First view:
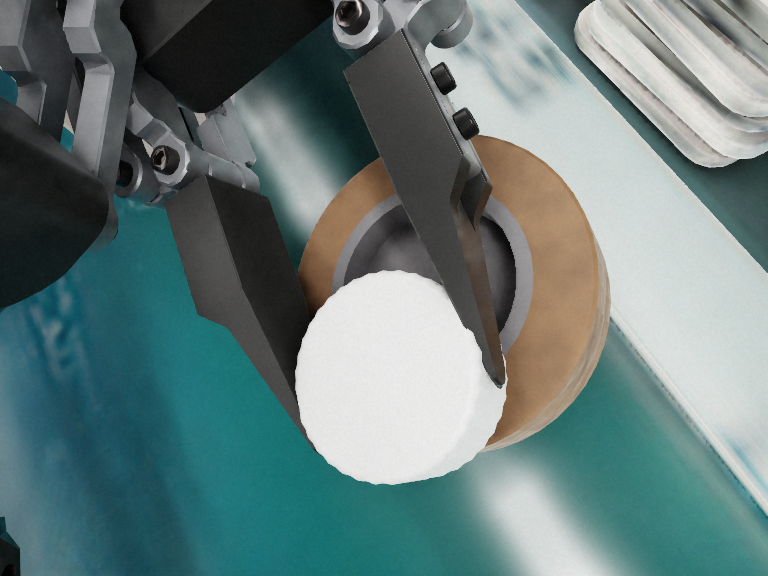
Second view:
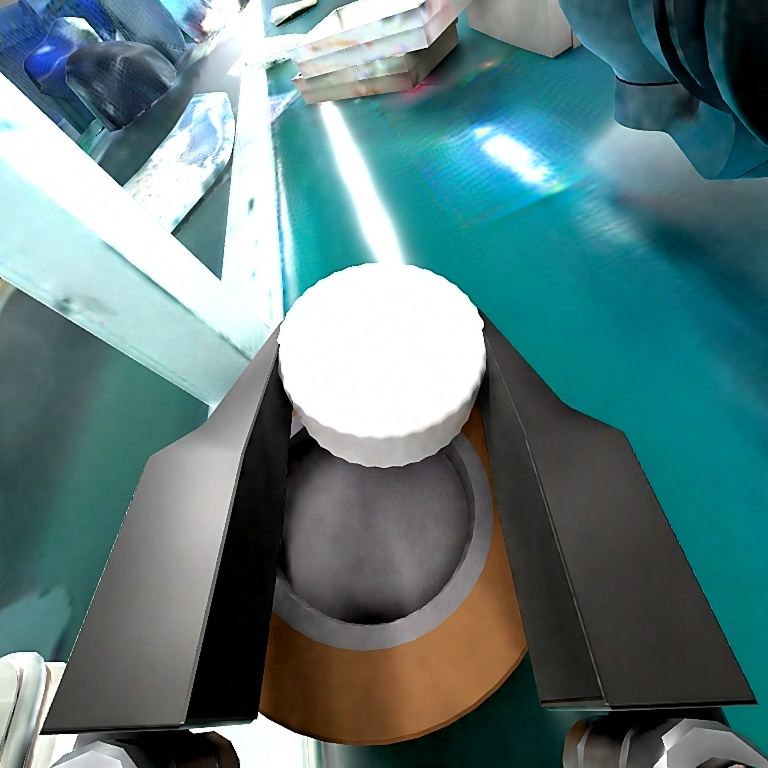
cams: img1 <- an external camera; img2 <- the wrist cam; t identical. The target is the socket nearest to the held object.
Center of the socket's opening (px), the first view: [421, 284]
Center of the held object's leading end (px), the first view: [415, 379]
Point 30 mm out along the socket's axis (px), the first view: [349, 245]
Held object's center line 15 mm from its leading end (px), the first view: [376, 371]
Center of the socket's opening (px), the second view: [366, 500]
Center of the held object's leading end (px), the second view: [384, 380]
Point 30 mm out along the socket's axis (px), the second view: [349, 445]
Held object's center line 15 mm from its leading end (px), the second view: [381, 336]
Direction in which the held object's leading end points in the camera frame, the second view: [0.04, 0.49, 0.87]
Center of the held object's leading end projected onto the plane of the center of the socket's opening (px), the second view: [385, 402]
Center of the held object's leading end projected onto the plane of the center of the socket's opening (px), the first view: [435, 382]
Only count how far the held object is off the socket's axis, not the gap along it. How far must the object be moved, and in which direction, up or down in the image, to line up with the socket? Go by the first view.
19.0 mm up
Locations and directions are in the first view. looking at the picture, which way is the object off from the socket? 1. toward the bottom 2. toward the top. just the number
1
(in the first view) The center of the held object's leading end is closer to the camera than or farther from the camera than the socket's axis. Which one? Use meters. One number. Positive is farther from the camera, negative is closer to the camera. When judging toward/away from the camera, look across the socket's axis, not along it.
-0.0112
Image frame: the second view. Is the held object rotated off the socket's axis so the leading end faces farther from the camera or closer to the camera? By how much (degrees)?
0 deg
